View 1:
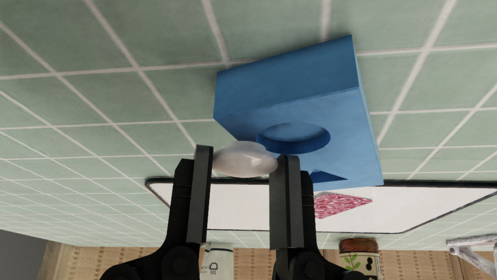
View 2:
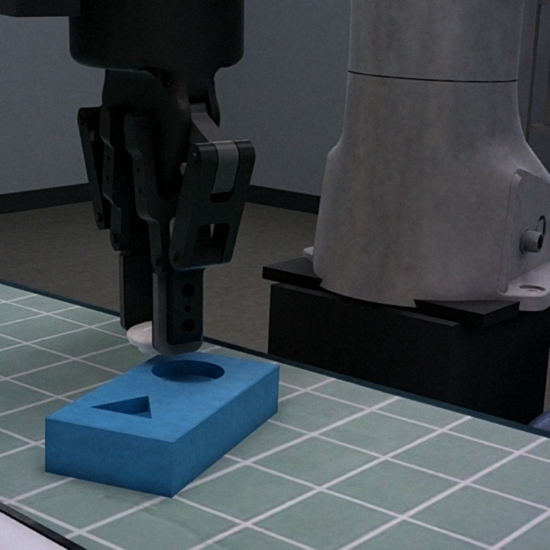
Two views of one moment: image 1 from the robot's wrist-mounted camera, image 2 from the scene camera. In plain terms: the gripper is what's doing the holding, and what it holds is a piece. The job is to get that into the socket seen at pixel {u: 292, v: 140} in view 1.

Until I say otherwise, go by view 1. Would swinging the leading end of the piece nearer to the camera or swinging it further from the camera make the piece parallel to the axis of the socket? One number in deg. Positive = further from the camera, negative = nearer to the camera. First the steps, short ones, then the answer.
If it were straight, the piece would be seen about 66° from end-on
It's seen about 69° from end-on
Its back end leans 69 - 66 = 3° further from the camera, so its leading end points nearer to the camera
So: 3

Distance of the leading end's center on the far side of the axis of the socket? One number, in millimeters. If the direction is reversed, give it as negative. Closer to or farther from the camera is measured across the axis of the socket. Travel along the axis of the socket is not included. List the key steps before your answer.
View 1: leading end at (243,149), socket at (292,140)
View 2: leading end at (159,347), socket at (188,370)
Let g be the gap along the axis, d the offset away from view 1's camera, and s the offset to the right in view 1
s ≈ -21.6 mm
In view 1 it looks 3.2 mm out along the axis: 0.9 g + 0.43 d + 0.04 s = 3.2
In view 2 it looks -13.4 mm across the axis (right is positive): -0.73 d + 0.69 s = -13.4
Solving: g = 5.5 mm, d = -2.1 mm
So: -2.1
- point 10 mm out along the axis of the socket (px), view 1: (293,160)
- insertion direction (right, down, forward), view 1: [0.03, -0.90, 0.43]
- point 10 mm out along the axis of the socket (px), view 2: (188,349)
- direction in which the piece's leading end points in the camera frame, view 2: [-0.01, 0.96, 0.27]
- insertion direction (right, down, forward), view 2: [-0.04, 0.97, 0.23]
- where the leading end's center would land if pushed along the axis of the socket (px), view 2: (159,359)
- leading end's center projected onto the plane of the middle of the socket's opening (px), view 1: (244,138)

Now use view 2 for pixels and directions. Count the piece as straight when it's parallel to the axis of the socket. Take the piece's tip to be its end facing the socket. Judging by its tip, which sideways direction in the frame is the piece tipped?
Right
